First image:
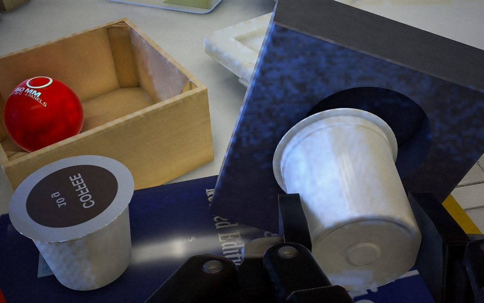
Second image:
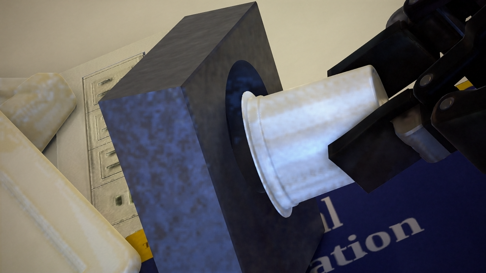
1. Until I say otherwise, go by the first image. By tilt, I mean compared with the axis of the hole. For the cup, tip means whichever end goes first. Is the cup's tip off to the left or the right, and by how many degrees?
The left, 12°
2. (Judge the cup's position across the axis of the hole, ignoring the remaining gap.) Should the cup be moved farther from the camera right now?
No
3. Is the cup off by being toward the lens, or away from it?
Away from the lens, 5 mm.
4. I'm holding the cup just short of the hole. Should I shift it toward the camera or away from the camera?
I should shift it toward the camera.
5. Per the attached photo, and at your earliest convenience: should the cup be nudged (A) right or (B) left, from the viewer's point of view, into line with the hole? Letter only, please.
A
